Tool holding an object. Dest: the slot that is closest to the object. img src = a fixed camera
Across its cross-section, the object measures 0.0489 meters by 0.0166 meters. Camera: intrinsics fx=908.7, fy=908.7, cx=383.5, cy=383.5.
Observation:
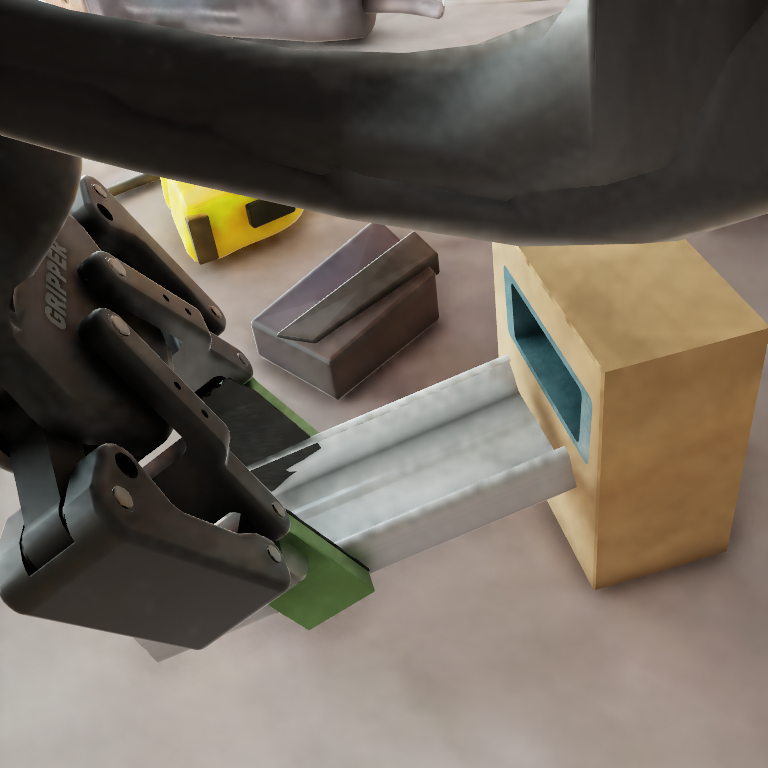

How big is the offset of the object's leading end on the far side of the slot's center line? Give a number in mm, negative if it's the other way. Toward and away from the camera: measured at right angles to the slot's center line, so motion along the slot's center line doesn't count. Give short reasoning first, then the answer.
Leading end at (540, 418), slot at (544, 360)
Gap along the axis ≈ 4.5 mm
Pushed straight in, it lands at (555, 414)
Its miss has a component of 3.8 px further from the camera
Scale that way ≈ 0.93 px/mm
Offset = 3.8 / 0.93 = 4.1 mm
So: 4.1
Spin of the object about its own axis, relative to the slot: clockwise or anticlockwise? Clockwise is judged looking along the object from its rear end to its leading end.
anticlockwise
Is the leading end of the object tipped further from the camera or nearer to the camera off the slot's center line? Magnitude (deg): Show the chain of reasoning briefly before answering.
If it were straight, the object would be seen about 75° from end-on
It's seen about 82° from end-on
Its rear end leans 82 - 75 = 7° further from the camera, so its leading end points nearer to the camera
So: nearer, 7°
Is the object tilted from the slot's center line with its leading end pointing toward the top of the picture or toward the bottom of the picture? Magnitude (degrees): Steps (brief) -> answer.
Leading end at (540, 418)
50 mm back along its center line: (383, 484)
If it were straight, that would be at (376, 463)
The difference has a component of 23.0 px toward the bottom of the picture
At about 3.45 px/mm, that's 23.0 / 3.45 = 6.7 mm
Its rear end leans asin(6.7 / 50) = 8° that way, so its leading end points toward the top of the picture
So: up, 8°
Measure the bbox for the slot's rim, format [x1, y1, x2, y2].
[511, 281, 581, 448]
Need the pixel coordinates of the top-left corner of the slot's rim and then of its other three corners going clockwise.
(511, 281), (581, 391), (580, 448), (513, 335)
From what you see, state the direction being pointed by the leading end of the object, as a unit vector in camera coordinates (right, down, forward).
[0.92, -0.39, -0.01]
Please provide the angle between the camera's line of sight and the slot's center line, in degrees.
74°
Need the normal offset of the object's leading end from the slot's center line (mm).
16.6 mm
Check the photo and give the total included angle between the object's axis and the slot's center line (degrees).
10°
